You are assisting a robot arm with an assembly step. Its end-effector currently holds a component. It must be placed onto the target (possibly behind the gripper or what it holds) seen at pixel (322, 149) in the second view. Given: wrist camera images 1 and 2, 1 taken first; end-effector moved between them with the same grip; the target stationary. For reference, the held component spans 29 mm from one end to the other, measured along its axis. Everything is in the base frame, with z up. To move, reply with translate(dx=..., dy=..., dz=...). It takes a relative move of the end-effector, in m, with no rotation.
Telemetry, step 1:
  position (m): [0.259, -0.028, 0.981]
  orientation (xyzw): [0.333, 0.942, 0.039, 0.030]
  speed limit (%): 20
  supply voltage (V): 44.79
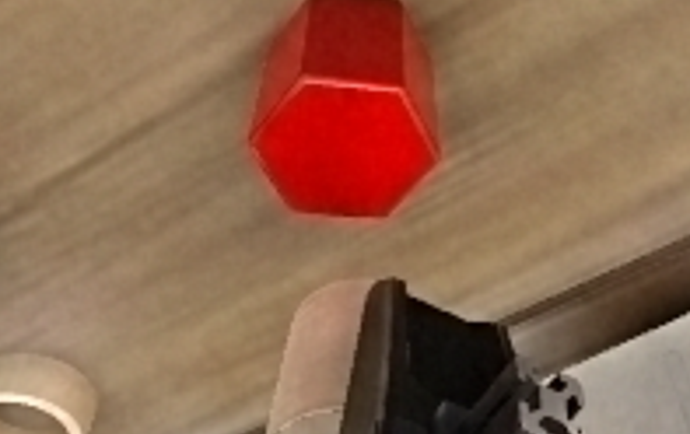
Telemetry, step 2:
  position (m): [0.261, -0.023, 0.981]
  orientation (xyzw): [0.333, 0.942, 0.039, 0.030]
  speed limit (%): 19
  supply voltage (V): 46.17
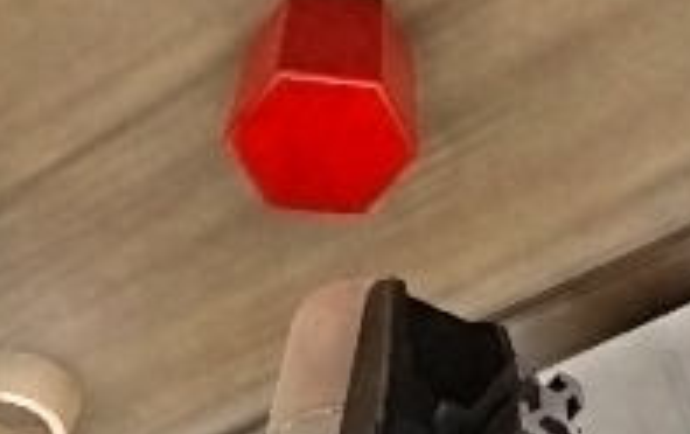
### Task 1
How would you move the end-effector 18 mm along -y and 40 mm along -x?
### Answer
translate(dx=-0.040, dy=-0.018, dz=0.000)
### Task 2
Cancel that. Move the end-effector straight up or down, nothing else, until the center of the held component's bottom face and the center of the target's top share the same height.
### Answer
translate(dx=0.000, dy=0.000, dz=-0.036)
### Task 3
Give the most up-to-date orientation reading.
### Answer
[0.333, 0.942, 0.039, 0.030]
